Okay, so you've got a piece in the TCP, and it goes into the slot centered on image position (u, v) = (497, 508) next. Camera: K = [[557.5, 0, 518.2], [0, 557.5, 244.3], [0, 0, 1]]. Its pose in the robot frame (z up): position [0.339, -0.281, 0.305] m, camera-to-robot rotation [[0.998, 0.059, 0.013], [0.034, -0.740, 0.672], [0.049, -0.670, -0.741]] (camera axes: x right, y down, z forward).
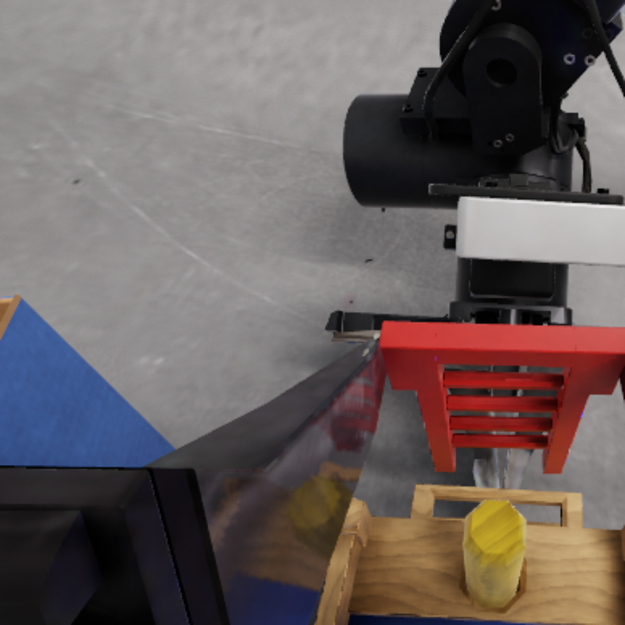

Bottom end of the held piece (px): [498, 467]
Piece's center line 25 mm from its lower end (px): [499, 445]
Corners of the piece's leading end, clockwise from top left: [440, 459], [556, 461], [556, 474], [439, 472]
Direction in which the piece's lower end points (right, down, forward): [-0.04, 0.61, 0.79]
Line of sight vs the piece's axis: 16°
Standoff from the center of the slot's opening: 3 mm
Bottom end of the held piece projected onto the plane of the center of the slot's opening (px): [498, 470]
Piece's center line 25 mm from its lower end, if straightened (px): [500, 439]
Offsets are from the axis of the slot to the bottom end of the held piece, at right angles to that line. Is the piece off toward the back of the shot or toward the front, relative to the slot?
Toward the back
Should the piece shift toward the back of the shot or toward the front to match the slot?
Toward the front
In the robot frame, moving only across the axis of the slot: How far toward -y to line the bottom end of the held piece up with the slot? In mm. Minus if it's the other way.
14
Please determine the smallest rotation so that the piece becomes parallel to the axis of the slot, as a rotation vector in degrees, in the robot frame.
[-4, 0, 0]
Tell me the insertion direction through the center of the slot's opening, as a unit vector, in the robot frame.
[0.00, 0.00, -1.00]
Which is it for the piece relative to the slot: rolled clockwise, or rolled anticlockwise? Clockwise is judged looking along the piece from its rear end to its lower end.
Anticlockwise
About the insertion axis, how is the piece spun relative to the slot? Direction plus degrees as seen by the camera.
CCW 2°
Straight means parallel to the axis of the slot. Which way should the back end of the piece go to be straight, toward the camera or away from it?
Away from the camera, by 4°.
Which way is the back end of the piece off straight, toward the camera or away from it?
Toward the camera, by 4°.
